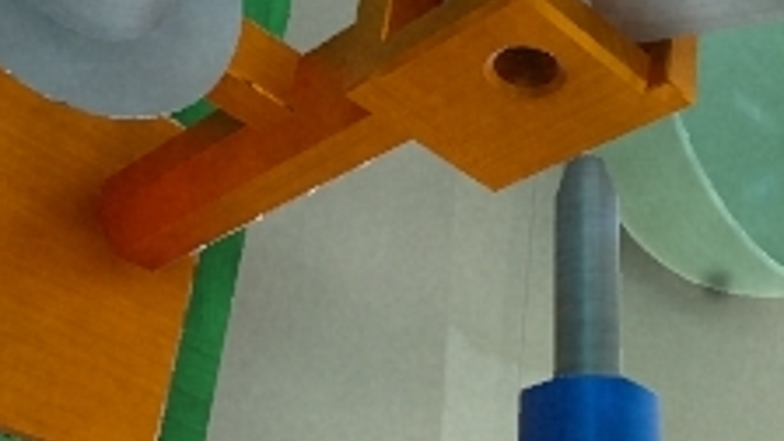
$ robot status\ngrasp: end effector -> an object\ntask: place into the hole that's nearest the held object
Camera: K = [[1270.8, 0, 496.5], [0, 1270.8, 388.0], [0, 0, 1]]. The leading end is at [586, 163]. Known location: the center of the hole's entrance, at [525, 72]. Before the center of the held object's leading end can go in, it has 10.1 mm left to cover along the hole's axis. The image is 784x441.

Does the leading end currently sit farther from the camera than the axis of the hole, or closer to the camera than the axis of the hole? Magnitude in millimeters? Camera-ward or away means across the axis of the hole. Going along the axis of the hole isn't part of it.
Closer, 0.7 mm
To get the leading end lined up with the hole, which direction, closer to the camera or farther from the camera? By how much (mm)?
Farther, 0.7 mm
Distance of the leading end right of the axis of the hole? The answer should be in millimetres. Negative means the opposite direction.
+6.8
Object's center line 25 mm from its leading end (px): [587, 407]
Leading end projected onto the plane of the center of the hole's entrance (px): [594, 75]
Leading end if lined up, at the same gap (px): [514, 159]
